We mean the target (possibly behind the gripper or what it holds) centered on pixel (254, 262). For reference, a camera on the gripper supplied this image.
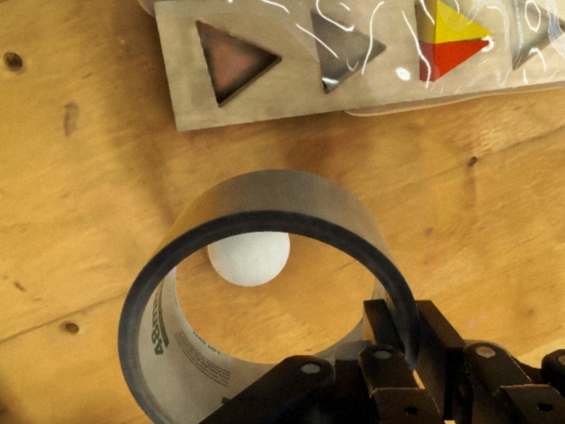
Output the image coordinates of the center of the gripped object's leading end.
[273, 279]
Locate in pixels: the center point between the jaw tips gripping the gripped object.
[396, 324]
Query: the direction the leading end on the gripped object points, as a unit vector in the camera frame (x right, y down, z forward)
[-0.02, -0.34, 0.94]
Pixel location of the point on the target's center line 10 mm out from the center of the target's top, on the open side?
[257, 272]
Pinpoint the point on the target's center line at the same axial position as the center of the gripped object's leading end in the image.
[264, 297]
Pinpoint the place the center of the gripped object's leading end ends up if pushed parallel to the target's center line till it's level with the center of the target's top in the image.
[262, 246]
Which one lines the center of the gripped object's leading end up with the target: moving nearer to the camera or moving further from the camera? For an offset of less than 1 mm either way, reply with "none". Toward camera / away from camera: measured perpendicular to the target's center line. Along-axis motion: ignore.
Further
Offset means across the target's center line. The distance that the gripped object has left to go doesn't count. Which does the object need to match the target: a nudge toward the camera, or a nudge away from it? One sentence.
It needs a nudge away from the camera.
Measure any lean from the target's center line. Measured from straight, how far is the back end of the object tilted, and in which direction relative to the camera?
5.3°, toward the camera
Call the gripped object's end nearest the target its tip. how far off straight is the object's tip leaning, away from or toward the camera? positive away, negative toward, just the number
+5.3°
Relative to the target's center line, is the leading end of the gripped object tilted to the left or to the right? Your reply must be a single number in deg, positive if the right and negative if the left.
+11.2
